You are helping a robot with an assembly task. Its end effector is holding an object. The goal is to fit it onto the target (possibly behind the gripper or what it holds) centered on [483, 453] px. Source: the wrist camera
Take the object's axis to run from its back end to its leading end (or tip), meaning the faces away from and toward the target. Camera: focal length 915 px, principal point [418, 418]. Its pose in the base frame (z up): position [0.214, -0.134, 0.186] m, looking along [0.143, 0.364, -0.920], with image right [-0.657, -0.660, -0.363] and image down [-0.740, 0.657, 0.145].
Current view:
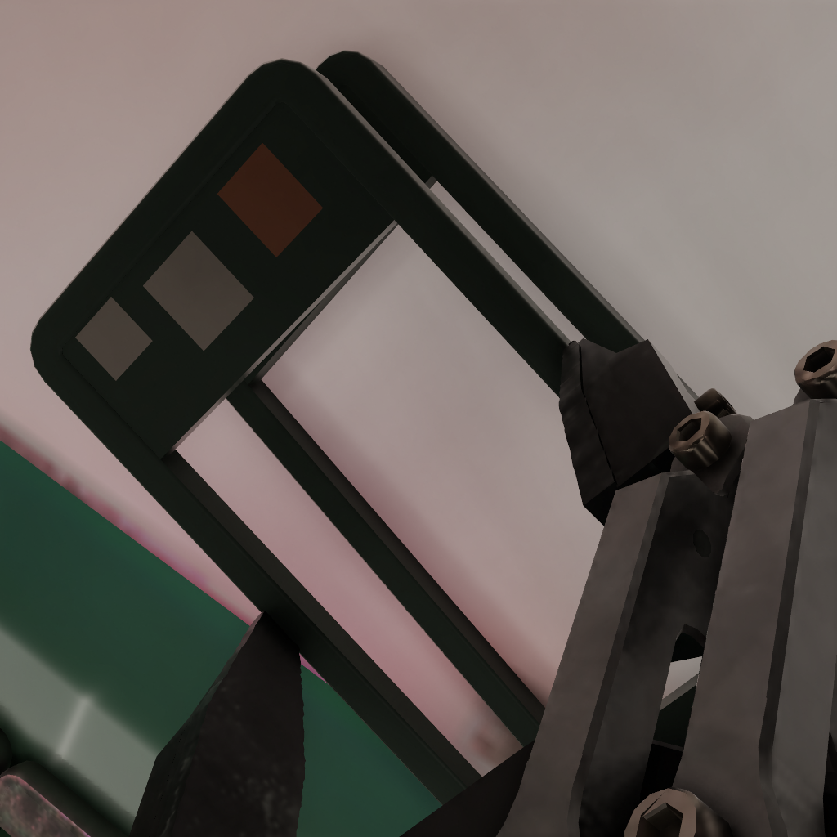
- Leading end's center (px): [460, 531]
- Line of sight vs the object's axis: 21.2°
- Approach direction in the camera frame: [0.36, -0.14, 0.92]
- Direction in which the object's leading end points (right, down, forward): [0.20, -0.21, 0.96]
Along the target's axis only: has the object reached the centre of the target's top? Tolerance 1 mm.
No
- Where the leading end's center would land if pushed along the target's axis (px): [495, 503]
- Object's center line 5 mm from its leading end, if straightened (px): [451, 538]
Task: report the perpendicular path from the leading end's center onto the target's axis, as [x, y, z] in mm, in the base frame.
[9.3, -5.6, 0.0]
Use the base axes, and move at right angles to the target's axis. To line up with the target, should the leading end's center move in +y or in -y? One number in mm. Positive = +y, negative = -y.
-5.6
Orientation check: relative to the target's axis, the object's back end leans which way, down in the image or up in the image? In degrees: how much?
Down, 3.3°
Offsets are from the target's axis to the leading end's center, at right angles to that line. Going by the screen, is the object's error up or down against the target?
The error is down on the screen.
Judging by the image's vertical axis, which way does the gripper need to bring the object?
Up
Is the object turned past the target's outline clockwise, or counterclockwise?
clockwise
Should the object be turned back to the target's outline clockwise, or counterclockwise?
counterclockwise
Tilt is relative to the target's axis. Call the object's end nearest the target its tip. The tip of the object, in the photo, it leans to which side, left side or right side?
left
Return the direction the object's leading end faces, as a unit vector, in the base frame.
[0.16, 0.08, -0.98]
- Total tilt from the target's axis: 10.1°
